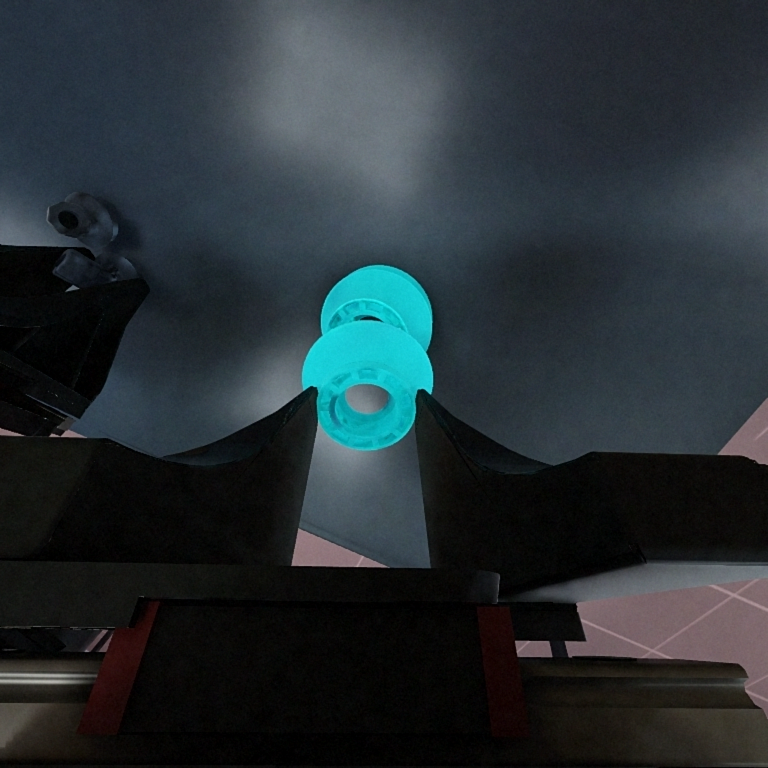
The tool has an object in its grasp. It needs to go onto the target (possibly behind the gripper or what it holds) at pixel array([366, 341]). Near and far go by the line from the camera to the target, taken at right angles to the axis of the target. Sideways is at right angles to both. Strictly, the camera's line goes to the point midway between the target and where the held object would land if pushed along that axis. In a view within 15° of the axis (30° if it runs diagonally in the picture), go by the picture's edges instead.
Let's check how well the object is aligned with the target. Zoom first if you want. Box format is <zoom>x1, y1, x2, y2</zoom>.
<zoom>260, 220, 520, 480</zoom>
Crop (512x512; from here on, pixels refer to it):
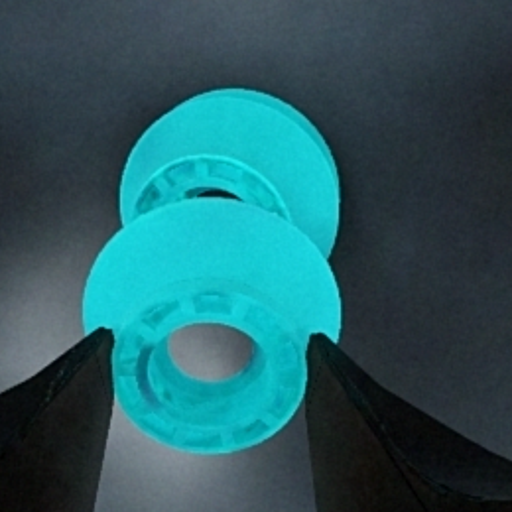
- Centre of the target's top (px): [209, 238]
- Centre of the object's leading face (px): [212, 320]
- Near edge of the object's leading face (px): [274, 212]
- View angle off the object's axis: 29 deg
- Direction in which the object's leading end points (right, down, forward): [-0.01, -0.48, 0.88]
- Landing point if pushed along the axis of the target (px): [221, 301]
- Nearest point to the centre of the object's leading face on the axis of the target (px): [199, 254]
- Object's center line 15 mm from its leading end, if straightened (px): [199, 346]

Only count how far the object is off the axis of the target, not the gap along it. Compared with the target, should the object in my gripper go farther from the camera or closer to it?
It should go closer to the camera.

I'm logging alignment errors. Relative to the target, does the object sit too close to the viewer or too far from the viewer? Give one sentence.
It sits too far from the viewer.

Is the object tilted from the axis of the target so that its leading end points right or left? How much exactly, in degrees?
10 deg left

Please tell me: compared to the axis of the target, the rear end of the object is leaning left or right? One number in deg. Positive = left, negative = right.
-10

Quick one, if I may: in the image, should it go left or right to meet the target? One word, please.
left
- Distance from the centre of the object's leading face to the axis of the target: 17.2 mm
